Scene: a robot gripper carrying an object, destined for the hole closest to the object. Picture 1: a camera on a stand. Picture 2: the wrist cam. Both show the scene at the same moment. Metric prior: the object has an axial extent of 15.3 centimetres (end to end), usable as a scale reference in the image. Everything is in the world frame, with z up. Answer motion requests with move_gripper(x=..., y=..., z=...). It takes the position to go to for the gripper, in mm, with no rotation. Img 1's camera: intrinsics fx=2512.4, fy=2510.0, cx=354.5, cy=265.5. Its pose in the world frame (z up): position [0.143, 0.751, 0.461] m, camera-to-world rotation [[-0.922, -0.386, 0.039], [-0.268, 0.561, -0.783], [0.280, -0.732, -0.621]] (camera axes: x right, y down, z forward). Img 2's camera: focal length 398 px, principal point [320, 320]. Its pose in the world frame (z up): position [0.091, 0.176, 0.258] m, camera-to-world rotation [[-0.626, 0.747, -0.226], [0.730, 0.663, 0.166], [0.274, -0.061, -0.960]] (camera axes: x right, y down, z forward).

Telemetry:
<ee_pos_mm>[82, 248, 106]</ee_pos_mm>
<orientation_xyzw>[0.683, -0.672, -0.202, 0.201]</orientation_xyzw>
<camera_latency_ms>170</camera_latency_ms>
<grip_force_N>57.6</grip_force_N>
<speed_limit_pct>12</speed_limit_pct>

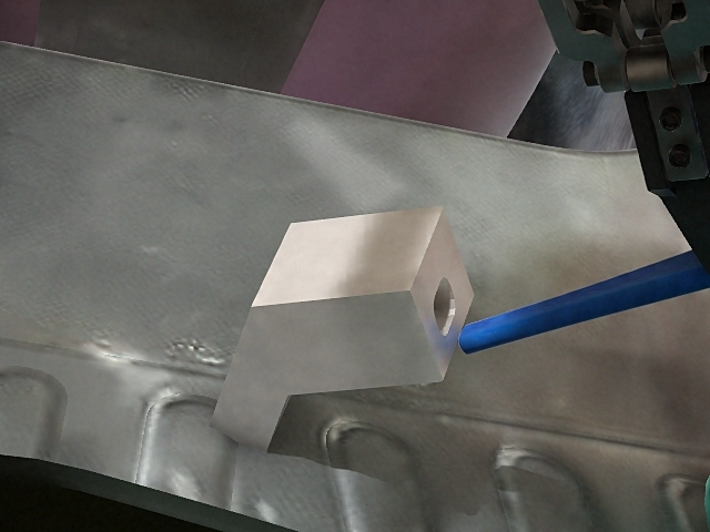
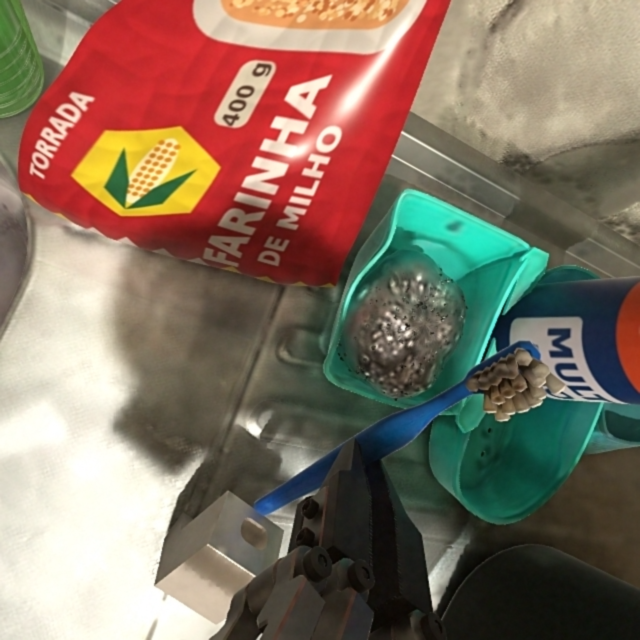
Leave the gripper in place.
move_gripper(x=82, y=248, z=106)
